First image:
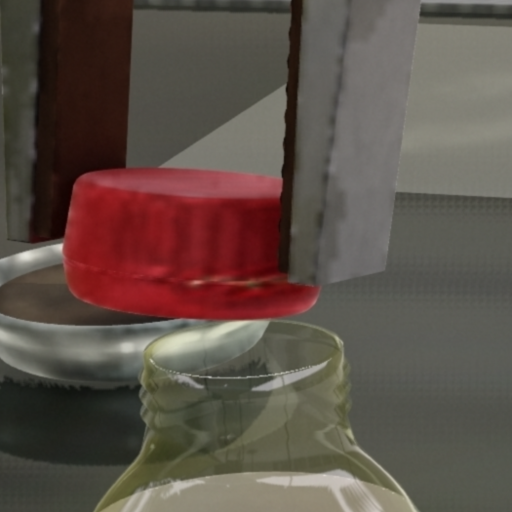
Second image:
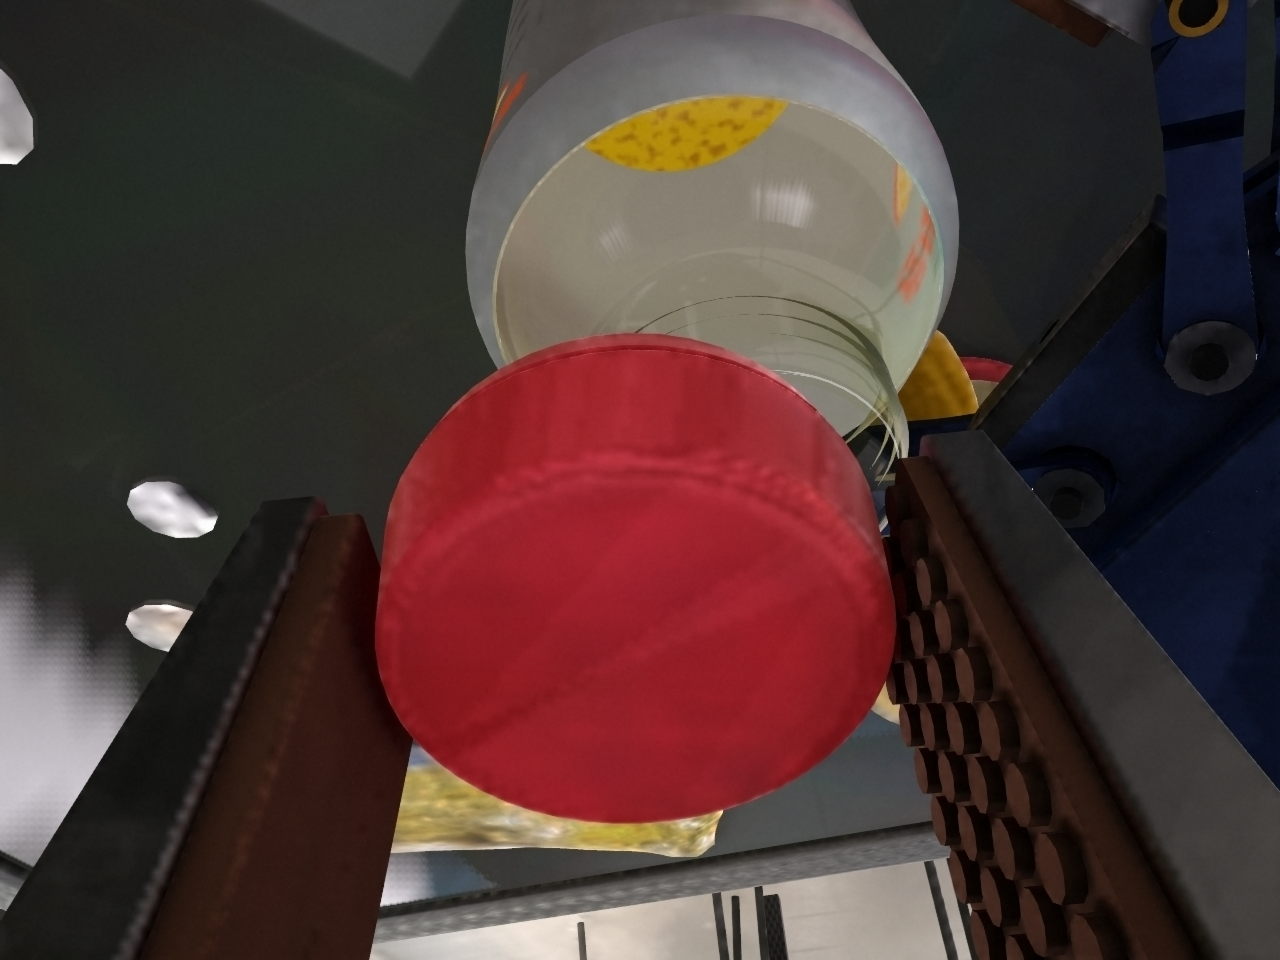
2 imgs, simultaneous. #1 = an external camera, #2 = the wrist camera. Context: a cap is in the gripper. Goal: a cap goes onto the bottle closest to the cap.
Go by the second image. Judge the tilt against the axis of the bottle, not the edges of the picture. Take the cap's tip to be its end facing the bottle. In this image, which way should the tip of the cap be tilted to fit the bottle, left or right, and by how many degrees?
Right, 2 degrees
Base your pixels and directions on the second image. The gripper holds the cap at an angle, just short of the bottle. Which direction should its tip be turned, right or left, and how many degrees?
Right, 2 degrees
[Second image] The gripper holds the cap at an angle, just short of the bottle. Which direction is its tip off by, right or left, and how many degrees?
Left, 2 degrees
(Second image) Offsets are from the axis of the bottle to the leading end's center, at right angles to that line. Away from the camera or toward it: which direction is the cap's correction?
Away from the camera.
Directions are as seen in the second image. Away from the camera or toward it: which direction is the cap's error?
Toward the camera.
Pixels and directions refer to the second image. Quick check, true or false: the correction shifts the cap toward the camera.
False
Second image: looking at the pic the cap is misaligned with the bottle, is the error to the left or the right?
to the left
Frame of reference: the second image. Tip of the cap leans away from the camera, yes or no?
Yes
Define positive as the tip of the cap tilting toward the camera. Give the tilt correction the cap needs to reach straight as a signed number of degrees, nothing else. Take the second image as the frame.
10
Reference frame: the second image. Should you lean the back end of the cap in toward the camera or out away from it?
away
